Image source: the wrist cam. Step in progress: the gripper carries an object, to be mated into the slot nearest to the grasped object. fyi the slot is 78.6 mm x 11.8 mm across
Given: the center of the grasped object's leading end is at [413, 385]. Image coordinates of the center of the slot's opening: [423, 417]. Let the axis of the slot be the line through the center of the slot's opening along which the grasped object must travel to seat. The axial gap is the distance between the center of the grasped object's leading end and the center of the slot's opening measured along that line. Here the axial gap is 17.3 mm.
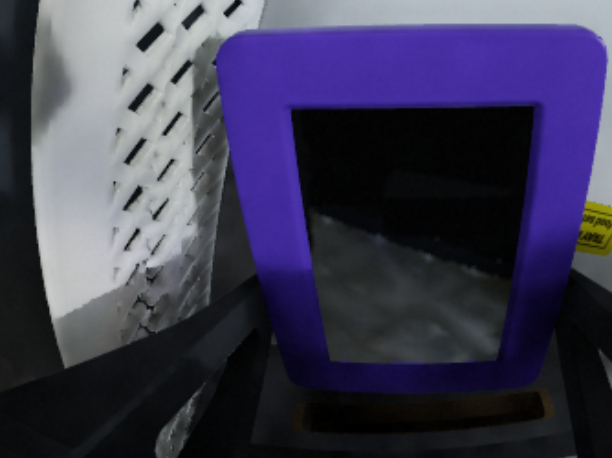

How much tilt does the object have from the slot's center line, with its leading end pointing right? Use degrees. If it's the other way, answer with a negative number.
-1
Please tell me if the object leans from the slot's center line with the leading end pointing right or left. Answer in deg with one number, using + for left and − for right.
1
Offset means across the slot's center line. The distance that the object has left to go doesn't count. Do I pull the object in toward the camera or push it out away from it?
Pull it in toward the camera, 1.8 mm.
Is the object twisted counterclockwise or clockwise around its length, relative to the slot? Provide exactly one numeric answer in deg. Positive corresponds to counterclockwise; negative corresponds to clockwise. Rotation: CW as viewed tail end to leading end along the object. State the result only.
-2
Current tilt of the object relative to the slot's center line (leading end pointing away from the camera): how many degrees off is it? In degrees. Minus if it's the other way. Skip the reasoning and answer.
1
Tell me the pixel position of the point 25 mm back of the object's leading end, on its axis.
[413, 336]
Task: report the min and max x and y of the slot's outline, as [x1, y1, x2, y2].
[300, 390, 546, 430]
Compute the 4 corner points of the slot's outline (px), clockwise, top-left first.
[305, 402], [538, 390], [546, 417], [300, 430]
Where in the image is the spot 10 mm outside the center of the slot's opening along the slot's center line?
[423, 401]
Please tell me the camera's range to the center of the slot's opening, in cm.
15.9 cm
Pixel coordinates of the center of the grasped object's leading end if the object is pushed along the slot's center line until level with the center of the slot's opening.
[414, 412]
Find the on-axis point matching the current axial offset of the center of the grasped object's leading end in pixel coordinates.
[423, 389]
